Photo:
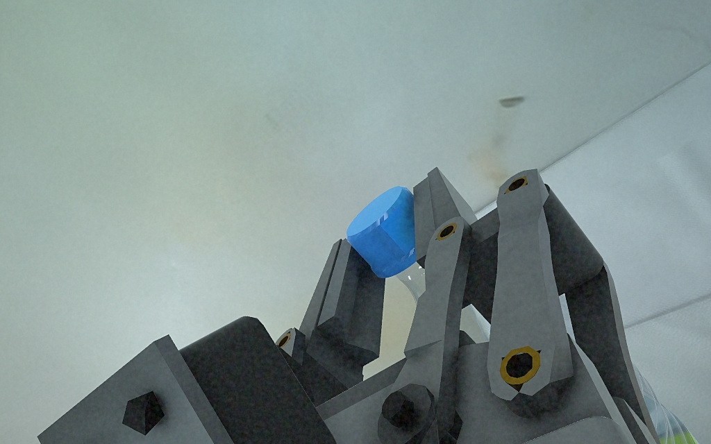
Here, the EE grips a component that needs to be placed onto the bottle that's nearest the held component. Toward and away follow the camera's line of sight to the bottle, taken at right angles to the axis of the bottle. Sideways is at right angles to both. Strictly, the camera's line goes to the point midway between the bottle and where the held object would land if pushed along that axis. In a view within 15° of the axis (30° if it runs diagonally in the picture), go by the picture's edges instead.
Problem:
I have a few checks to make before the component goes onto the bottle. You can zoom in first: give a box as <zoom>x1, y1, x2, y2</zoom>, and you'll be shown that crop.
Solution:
<zoom>330, 170, 490, 330</zoom>
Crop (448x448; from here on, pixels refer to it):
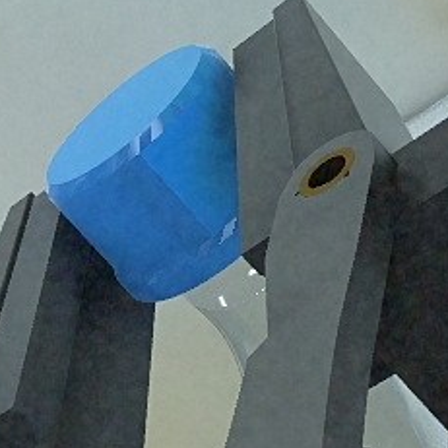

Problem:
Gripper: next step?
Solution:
Swing the component's tail end 3° toward the bottom of the picture and 8° to the near side, pivoting on its lower end. Shift the component 1.4 mm toward the top of the picture and 4.7 mm to the far side. Then push it straight on.
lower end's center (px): (215, 218)
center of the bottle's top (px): (246, 237)
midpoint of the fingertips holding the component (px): (193, 164)
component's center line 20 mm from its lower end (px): (125, 118)
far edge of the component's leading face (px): (188, 192)
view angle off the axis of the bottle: 59°
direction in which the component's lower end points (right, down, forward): [0.66, 0.72, 0.24]
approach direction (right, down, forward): [0.67, 0.64, 0.37]
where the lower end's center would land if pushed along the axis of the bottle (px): (252, 255)
